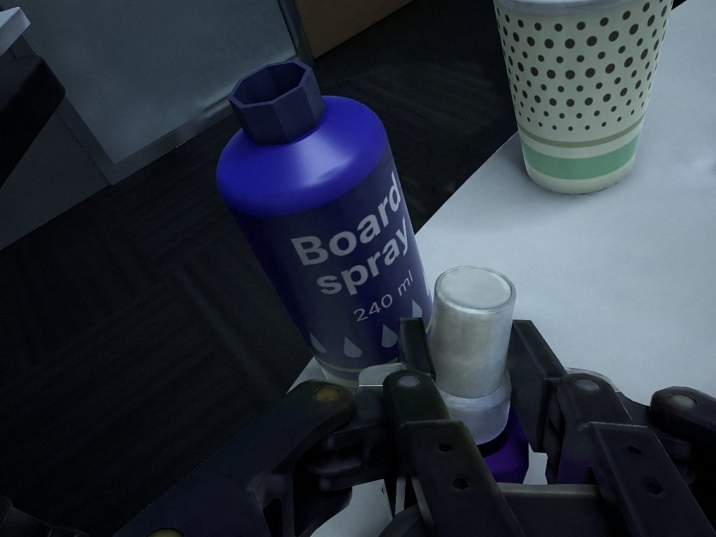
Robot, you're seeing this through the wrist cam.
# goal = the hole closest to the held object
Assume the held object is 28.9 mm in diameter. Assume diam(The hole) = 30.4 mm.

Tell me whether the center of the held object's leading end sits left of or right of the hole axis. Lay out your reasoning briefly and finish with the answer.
Leading end at [460, 408], hole at [461, 417]
Gap along the axis ≈ 2.1 mm
Pushed straight in, it lands at [459, 413]
Its miss has a component of 3.1 px left
Scale that way ≈ 3.29 px/mm
Offset = 3.1 / 3.29 = 0.9 mm
Answer: left
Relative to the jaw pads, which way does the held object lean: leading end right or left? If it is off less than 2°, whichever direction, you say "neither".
neither
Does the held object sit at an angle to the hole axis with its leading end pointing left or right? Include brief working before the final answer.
Leading end at [460, 408]
30 mm back along its center line: [469, 335]
If it were straight, that would be at [476, 336]
The difference has a component of 7.2 px left
At about 3.65 px/mm, that's 7.2 / 3.65 = 2.0 mm
Its tail end leans asin(2.0 / 30) = 4° that way, so its leading end points right
Answer: right
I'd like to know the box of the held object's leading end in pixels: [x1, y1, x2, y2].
[413, 375, 507, 446]
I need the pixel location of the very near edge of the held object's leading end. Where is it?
[451, 445]
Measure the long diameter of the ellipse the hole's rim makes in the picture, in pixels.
101 px
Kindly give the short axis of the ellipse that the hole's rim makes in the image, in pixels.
74 px
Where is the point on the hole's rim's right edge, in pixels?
[510, 431]
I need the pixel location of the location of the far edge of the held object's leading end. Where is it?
[467, 376]
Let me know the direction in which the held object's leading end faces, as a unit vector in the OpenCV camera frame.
[0.01, 0.83, 0.56]
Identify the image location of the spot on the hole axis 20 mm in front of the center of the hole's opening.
[472, 372]
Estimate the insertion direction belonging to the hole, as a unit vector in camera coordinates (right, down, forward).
[-0.05, 0.82, 0.58]
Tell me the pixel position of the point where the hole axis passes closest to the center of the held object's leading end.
[462, 412]
